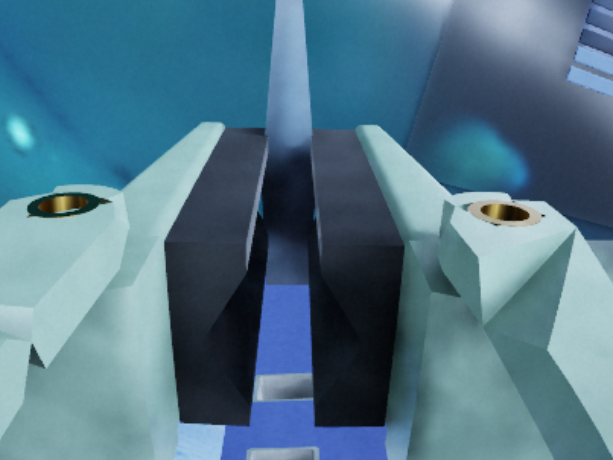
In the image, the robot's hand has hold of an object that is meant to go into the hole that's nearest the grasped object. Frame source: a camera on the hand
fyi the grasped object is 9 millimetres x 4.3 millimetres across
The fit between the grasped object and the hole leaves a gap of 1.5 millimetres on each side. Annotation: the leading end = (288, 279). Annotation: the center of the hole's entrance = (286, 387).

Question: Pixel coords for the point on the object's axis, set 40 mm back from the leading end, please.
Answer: (289, 70)
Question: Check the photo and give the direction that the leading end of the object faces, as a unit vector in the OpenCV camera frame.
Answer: [-0.01, 0.88, 0.47]
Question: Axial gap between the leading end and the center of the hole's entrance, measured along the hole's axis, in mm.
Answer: 28 mm
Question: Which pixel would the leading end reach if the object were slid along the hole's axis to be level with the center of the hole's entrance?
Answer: (299, 385)
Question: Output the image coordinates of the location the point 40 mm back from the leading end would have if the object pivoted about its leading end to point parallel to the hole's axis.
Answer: (266, 68)
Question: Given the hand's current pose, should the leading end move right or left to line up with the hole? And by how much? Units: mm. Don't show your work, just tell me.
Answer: left, 3 mm
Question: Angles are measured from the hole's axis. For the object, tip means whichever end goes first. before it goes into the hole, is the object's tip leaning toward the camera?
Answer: no
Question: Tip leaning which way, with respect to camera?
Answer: Away from the camera.
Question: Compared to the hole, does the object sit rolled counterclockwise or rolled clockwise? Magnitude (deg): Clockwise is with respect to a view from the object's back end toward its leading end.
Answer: counterclockwise, 2°
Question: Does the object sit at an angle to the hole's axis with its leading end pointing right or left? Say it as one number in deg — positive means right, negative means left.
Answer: -5
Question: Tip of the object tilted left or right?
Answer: Left
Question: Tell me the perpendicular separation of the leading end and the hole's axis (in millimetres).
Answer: 3 mm
